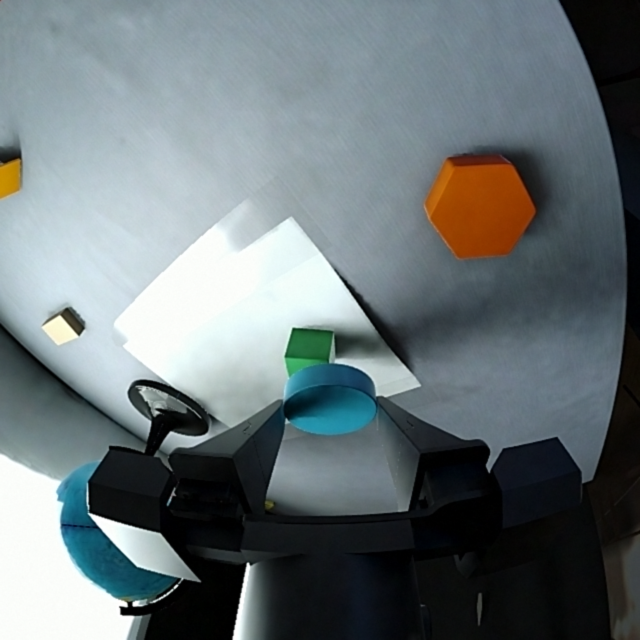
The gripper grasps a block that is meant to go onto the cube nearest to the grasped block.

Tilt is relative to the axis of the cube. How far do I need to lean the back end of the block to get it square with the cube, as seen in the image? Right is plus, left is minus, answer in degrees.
-7°
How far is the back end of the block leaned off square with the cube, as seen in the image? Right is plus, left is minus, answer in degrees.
7°
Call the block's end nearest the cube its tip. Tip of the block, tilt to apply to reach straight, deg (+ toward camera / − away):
2°
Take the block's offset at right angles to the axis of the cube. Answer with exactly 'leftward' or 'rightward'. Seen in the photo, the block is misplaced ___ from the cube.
rightward
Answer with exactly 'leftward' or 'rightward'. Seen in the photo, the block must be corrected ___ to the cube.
leftward
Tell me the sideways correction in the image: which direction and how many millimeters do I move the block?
Left, 14 mm
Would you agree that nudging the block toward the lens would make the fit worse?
Yes
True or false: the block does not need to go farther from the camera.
False
